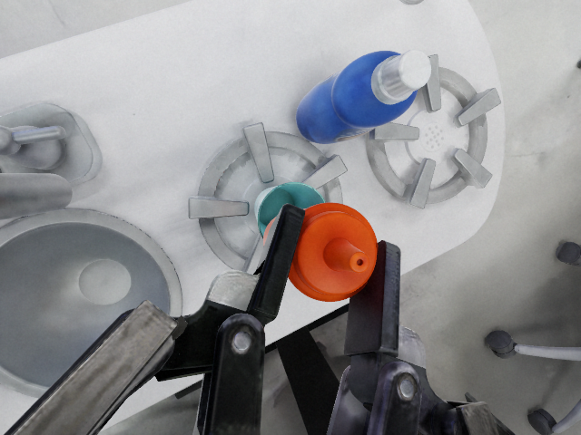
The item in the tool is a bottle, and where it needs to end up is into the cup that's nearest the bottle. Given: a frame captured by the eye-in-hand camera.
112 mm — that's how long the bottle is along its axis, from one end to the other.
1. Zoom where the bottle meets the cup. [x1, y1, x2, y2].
[220, 130, 480, 390]
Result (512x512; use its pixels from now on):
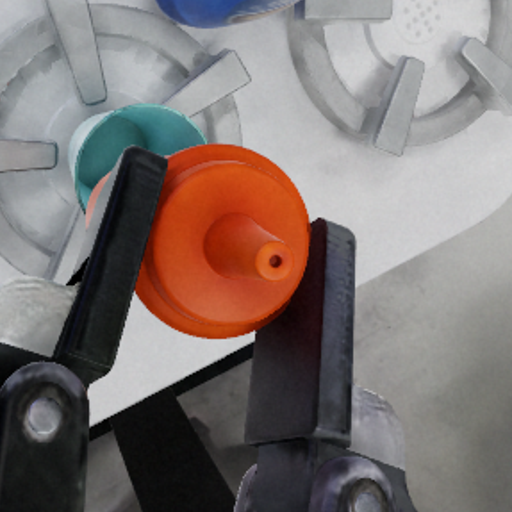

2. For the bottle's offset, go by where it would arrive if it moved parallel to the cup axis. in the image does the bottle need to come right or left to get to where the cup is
right

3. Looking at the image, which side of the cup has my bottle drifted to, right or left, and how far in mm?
Left, 4.6 mm

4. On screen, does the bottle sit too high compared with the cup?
No

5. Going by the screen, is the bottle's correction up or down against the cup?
The correction is up on the screen.

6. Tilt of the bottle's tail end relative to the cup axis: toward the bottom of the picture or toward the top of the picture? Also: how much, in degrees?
9° up

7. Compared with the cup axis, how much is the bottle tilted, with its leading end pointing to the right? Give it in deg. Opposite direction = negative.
+4

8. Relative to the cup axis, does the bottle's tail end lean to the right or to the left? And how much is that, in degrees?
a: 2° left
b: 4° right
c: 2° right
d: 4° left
d
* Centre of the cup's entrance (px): (146,175)
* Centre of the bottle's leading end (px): (139,217)
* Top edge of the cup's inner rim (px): (146,106)
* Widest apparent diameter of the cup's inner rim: 138 px
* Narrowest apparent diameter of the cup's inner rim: 131 px
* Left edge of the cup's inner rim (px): (77,178)
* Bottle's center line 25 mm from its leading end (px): (154,221)
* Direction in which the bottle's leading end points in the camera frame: [-0.17, 0.02, 0.99]
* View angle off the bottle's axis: 10°
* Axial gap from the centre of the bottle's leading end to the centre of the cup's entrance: 9.0 mm
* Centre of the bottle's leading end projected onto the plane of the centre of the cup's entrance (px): (133,211)
